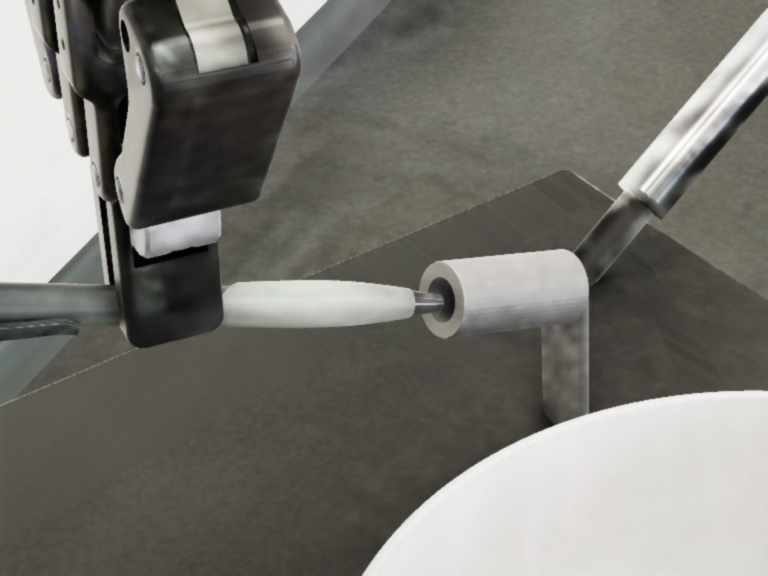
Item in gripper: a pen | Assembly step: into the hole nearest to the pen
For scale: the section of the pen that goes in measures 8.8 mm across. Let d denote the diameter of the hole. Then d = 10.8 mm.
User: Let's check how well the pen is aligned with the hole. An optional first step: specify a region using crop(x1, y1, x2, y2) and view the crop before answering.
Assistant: crop(310, 240, 490, 420)
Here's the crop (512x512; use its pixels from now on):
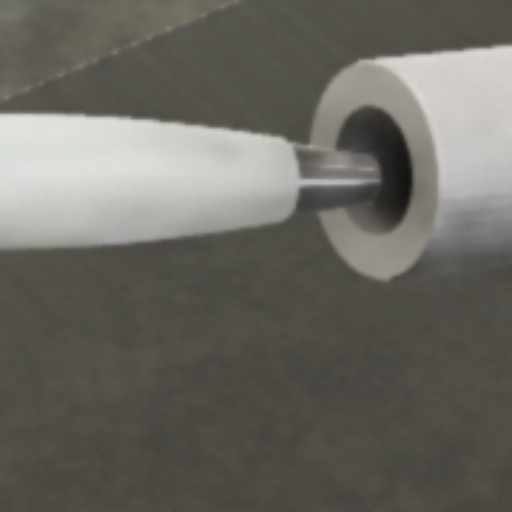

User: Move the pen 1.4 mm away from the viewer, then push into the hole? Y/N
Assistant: No. Tilt the pen's back end 5 degrees toward the bottom of the picture and 9 degrees toward the viewer, pivoting on its leading end. Then make that move, and slide it straight in.
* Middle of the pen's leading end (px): (371, 179)
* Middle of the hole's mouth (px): (373, 170)
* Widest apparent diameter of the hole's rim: 131 px
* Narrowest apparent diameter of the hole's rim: 77 px
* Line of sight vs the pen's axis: 63 degrees
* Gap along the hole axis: 1.3 mm
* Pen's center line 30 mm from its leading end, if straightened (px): (68, 212)
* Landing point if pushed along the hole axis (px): (383, 177)
